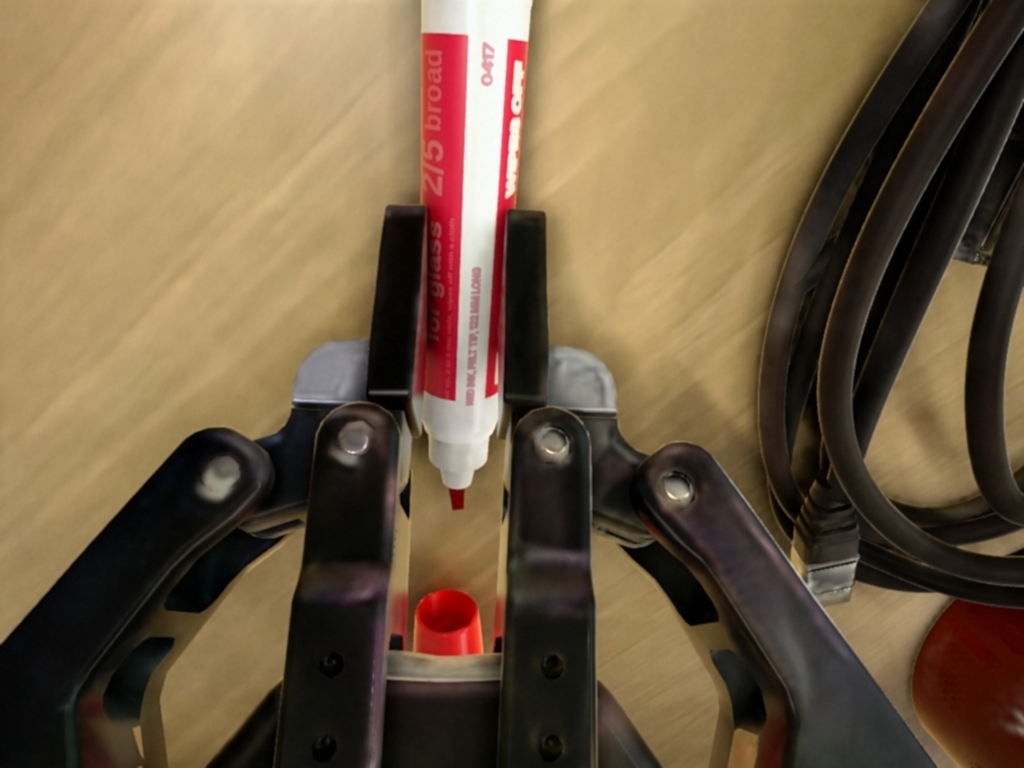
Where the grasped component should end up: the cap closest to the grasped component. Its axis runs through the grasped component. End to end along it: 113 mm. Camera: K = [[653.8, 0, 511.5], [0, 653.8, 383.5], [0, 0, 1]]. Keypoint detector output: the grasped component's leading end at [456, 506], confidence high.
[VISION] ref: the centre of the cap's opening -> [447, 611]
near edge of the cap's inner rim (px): [447, 632]
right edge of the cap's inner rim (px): [475, 608]
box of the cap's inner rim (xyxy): [419, 591, 475, 632]
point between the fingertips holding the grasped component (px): [466, 237]
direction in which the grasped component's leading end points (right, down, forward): [-0.07, 0.90, 0.43]
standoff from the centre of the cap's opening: 0.0303 m
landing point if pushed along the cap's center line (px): [460, 607]
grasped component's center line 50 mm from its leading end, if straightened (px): [449, 296]
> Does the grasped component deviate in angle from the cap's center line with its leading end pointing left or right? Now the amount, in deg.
left, 3°
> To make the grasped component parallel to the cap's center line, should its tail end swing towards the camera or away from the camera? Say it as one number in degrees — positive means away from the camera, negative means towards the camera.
+1
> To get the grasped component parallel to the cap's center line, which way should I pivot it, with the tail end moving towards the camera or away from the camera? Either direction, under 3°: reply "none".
none
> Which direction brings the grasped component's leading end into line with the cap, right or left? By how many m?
left, 0.0033 m
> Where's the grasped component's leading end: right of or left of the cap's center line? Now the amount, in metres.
right, 0.0033 m
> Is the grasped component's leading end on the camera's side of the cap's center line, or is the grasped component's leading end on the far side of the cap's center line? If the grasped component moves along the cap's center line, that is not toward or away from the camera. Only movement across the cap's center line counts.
far side
